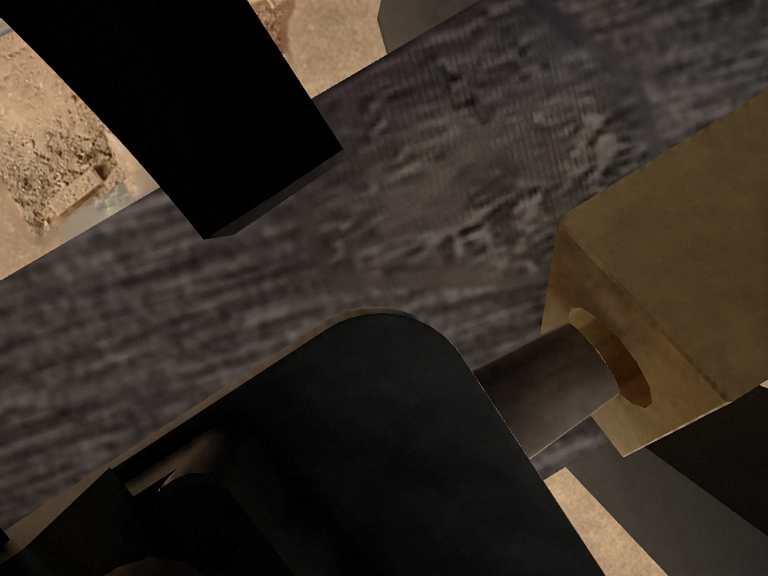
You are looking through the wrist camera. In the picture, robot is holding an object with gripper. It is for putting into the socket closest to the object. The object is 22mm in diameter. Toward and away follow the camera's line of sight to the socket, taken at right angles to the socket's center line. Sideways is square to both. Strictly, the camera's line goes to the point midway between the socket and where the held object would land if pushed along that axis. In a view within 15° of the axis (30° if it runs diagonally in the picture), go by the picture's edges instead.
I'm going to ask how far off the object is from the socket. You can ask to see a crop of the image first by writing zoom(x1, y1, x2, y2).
zoom(450, 230, 710, 490)
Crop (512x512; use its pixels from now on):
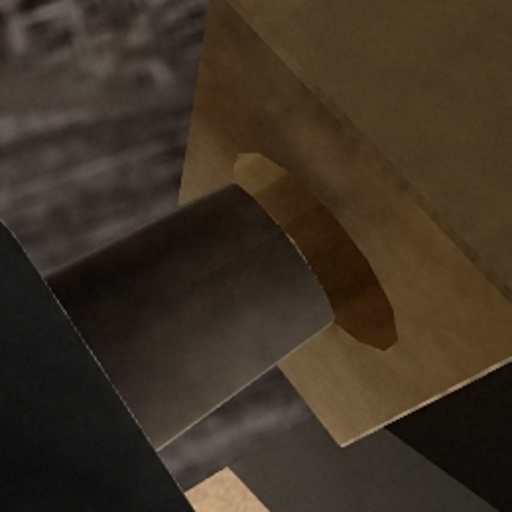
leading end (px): [294, 241]
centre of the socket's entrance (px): [309, 249]
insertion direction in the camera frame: [0.85, -0.52, 0.02]
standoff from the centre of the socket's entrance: 3.1 mm
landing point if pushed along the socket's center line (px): [318, 225]
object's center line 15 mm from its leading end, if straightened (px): [176, 314]
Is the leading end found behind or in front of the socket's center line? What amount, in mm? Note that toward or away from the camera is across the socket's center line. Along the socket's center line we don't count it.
7.5 mm in front
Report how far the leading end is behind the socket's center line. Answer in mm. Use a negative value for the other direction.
-7.5
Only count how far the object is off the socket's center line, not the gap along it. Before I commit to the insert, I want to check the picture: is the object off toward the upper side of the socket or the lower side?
It's off toward the upper side in the picture.
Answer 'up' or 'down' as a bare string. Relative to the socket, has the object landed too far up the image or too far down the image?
up
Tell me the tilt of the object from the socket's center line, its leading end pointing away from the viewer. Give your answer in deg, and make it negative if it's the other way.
-6
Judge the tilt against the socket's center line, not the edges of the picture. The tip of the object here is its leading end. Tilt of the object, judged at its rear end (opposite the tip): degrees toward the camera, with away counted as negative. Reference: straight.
-6°
